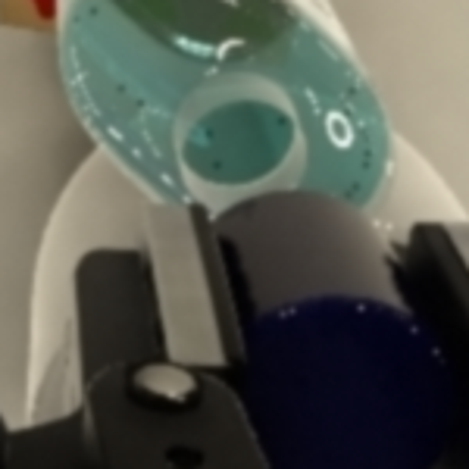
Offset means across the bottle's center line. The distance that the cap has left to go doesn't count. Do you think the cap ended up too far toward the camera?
No
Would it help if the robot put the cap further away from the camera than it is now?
No
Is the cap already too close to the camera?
No
